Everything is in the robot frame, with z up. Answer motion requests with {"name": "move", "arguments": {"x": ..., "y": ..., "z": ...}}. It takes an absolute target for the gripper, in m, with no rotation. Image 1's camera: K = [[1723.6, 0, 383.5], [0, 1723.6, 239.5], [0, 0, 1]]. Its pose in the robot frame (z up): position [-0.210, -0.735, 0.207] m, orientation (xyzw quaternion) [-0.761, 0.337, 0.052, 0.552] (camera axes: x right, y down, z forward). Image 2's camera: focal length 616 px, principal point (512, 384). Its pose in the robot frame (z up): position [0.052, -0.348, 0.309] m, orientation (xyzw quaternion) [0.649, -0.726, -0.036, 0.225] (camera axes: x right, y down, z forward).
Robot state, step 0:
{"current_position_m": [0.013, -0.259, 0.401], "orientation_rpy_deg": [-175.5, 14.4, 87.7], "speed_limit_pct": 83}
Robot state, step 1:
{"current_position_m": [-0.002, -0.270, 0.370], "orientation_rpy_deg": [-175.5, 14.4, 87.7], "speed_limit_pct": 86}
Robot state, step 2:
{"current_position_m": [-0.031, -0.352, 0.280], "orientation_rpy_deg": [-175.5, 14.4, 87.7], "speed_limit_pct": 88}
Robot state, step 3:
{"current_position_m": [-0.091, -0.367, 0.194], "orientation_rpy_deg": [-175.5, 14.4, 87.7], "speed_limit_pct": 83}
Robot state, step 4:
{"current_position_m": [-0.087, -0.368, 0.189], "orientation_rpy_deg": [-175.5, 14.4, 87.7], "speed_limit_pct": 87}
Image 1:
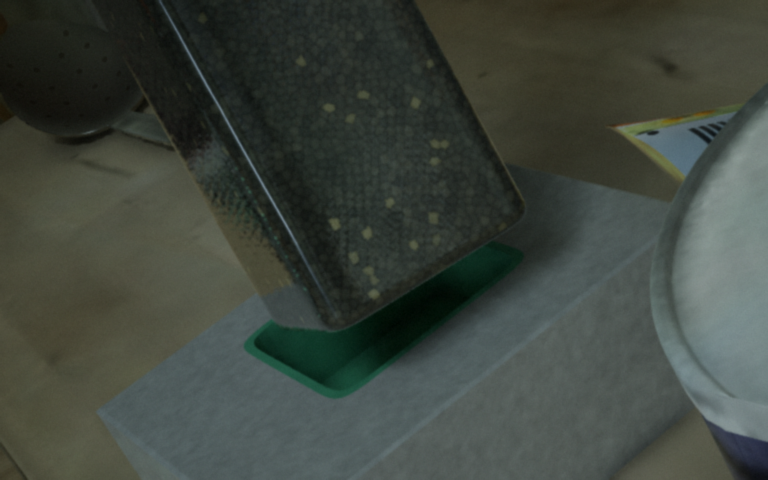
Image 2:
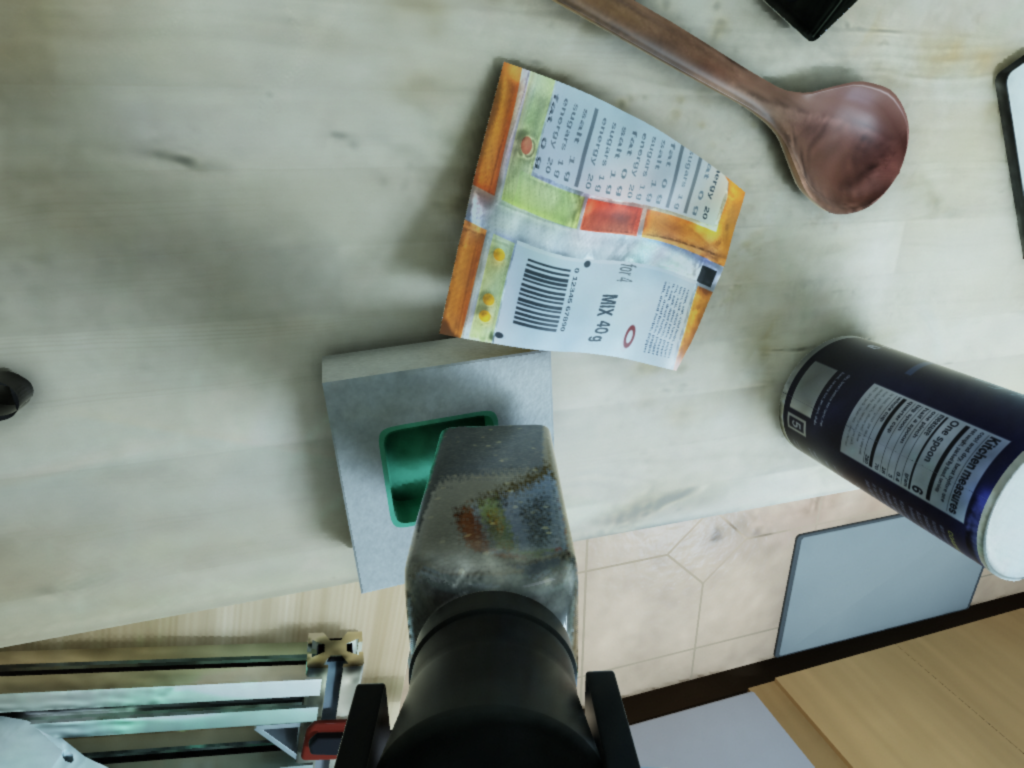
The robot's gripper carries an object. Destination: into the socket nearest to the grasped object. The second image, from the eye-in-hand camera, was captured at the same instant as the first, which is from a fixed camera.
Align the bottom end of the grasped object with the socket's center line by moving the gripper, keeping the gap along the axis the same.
{"name": "move", "arguments": {"x": -0.087, "y": -0.344, "z": 0.189}}
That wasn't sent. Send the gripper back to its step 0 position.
{"name": "move", "arguments": {"x": 0.013, "y": -0.259, "z": 0.401}}
